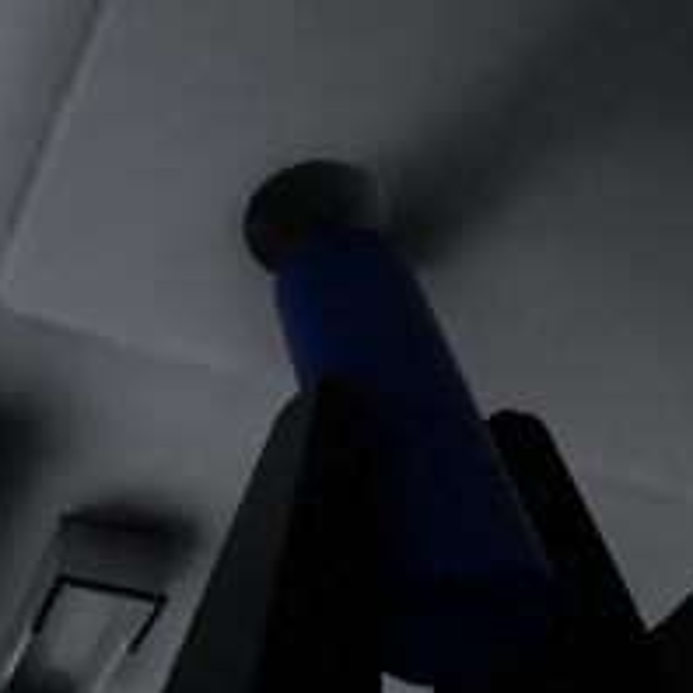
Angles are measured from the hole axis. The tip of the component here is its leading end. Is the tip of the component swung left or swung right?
It's swung left.

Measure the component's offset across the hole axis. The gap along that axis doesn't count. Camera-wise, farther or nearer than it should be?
Farther

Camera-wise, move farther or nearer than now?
Nearer

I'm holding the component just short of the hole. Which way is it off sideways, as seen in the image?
Right.

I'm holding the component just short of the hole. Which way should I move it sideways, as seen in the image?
Left.
